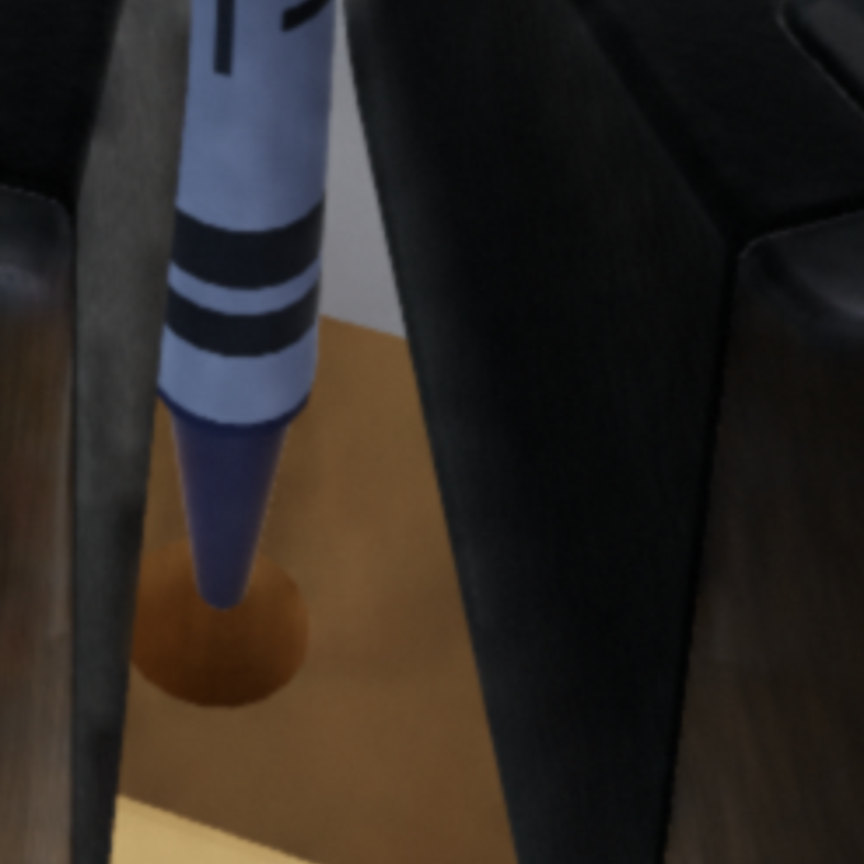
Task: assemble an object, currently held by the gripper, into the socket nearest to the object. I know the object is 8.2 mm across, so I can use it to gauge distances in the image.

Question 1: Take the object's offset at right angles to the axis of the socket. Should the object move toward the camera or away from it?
away

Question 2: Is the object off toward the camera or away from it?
toward

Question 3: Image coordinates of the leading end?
(221, 594)

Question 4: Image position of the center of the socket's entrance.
(213, 619)

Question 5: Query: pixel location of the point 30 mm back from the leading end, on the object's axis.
(244, 88)

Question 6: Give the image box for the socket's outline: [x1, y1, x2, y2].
[116, 537, 309, 707]

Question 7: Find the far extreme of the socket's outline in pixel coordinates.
(217, 537)

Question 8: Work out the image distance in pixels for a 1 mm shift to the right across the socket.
19.1

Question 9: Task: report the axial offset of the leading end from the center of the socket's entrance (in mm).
4.3 mm

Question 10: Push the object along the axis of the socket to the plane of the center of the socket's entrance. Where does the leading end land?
(218, 661)

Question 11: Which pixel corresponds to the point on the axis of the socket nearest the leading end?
(216, 553)
